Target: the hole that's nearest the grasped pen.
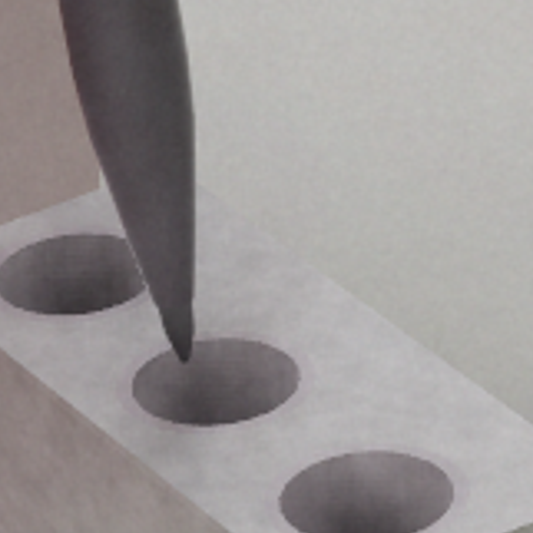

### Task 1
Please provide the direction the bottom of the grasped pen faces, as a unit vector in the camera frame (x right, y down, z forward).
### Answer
[0.15, 0.87, 0.47]
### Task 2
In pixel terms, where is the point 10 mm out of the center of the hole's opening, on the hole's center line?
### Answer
[204, 258]
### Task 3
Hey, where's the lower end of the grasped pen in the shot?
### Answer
[185, 360]
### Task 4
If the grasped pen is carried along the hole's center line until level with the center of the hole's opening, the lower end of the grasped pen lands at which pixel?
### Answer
[185, 360]
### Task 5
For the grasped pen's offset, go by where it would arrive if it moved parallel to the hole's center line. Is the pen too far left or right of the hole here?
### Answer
left
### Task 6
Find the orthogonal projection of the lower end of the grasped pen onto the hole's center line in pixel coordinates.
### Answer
[215, 381]
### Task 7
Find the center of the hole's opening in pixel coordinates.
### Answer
[215, 381]
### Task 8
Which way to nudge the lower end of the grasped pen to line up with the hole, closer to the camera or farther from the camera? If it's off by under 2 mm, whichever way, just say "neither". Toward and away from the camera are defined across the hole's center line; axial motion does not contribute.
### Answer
closer
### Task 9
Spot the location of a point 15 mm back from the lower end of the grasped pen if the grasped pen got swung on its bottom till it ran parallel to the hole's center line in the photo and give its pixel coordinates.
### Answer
[167, 175]
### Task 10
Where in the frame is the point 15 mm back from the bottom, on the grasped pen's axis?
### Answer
[151, 173]
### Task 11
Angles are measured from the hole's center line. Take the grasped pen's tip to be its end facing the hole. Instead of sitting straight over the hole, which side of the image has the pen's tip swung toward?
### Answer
Right
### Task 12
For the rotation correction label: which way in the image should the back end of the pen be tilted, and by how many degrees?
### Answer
Right, 4°
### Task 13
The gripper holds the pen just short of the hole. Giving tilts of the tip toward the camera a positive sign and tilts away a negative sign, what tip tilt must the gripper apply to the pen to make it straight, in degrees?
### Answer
-2°
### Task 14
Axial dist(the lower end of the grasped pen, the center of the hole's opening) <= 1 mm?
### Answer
yes
